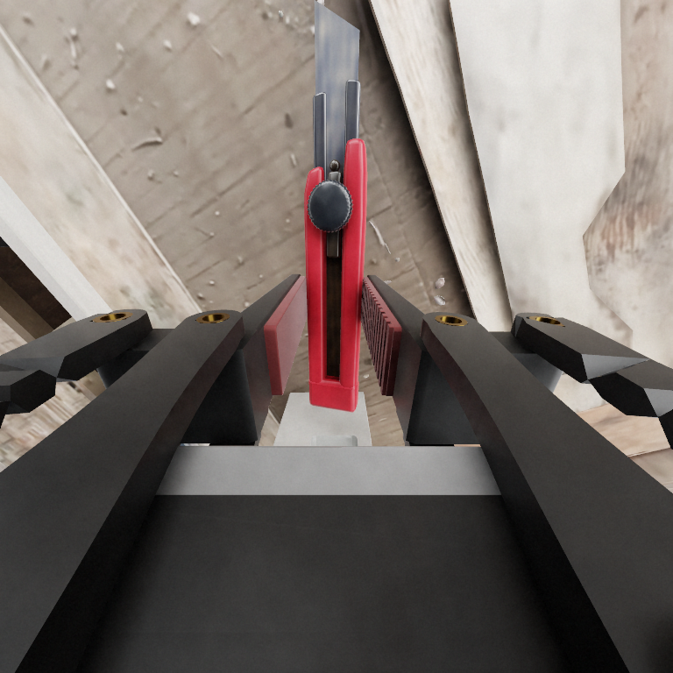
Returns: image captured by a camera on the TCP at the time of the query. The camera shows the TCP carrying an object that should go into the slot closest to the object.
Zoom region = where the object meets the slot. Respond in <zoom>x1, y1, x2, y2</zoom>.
<zoom>210, 250, 530, 570</zoom>
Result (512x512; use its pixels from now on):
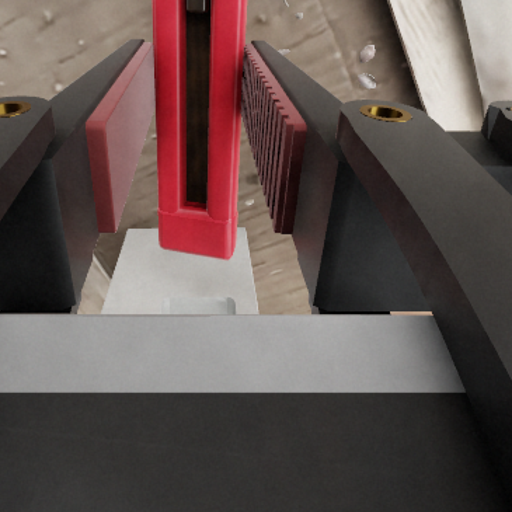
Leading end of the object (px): [197, 249]
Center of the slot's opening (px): [197, 309]
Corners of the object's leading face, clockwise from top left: [167, 235], [235, 247], [230, 264], [157, 250]
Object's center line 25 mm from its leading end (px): [197, 191]
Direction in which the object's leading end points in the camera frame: [-0.01, 0.94, 0.34]
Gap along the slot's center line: 25.6 mm
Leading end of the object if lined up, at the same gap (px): [196, 257]
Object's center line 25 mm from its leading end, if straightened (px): [195, 192]
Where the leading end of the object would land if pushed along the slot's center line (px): [198, 299]
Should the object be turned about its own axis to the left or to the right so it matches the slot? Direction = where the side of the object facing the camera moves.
Right
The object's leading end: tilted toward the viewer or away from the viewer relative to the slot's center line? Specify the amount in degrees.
2° toward
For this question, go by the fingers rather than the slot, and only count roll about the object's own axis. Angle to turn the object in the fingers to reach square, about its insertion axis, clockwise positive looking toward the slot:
-16°
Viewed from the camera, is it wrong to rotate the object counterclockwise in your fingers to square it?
No
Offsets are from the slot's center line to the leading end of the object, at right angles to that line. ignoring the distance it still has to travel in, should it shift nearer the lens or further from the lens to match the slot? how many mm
nearer the lens, 4.8 mm
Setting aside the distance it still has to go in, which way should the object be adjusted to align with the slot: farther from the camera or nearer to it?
Nearer
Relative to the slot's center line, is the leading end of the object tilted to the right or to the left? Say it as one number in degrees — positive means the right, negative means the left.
-2
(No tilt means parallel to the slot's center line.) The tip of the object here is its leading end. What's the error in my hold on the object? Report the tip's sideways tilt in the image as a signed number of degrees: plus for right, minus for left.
-2°
